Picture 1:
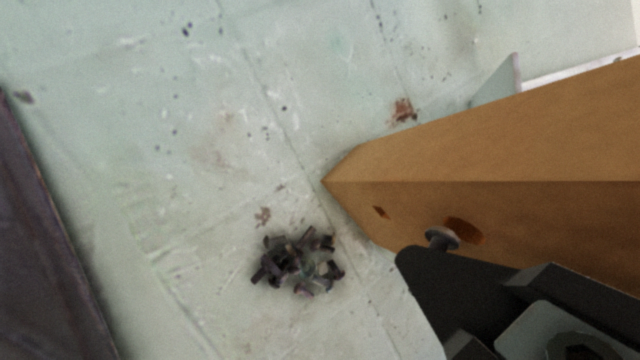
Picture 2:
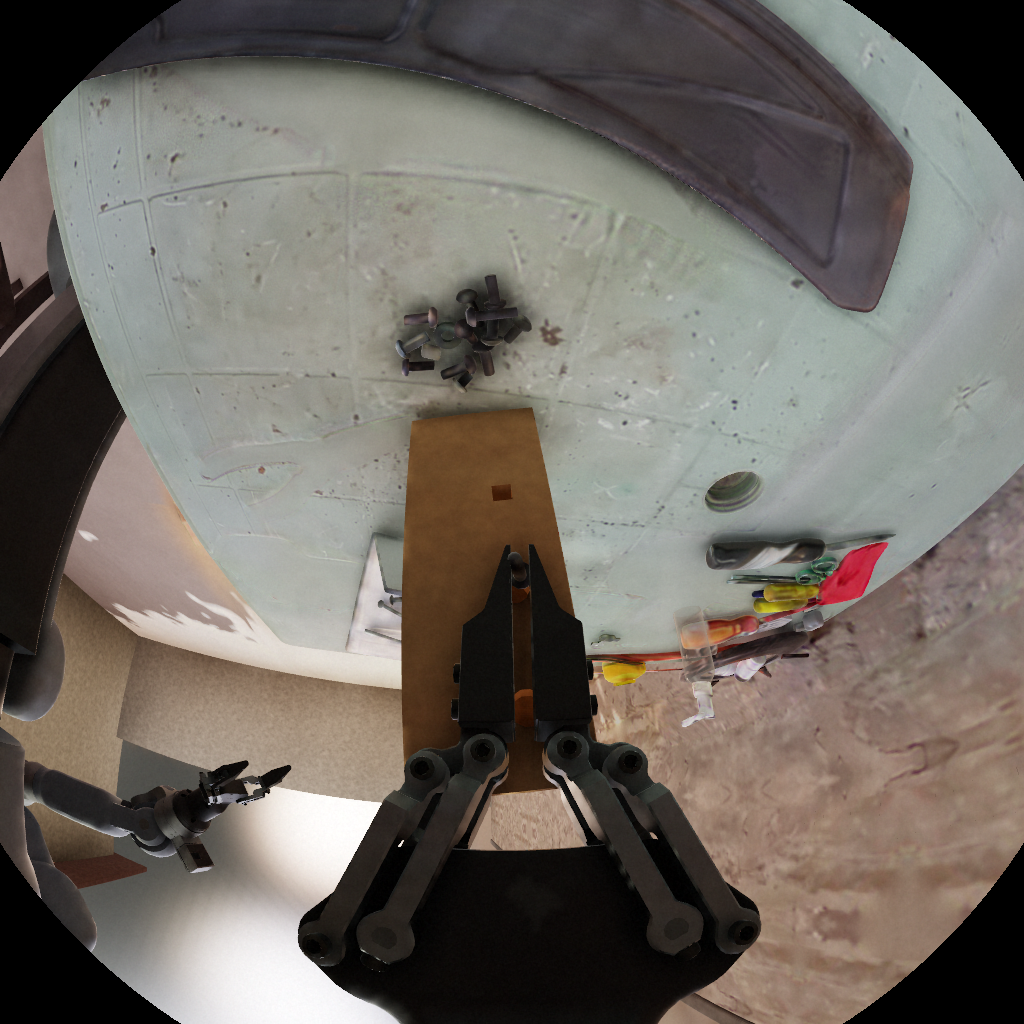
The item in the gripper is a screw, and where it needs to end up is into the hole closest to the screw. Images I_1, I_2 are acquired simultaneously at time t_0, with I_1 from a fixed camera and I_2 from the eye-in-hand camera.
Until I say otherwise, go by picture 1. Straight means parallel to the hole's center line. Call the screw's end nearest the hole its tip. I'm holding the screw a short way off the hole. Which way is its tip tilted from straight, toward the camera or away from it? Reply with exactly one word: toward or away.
away
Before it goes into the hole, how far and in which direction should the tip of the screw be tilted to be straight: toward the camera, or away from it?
9° toward the camera
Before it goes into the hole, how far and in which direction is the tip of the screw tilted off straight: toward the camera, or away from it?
9° away from the camera
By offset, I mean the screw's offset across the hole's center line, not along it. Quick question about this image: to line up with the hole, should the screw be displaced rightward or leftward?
It should be displaced rightward.
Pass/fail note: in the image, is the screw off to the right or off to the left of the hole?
Off to the left
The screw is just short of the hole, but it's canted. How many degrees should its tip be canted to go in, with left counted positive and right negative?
-10°
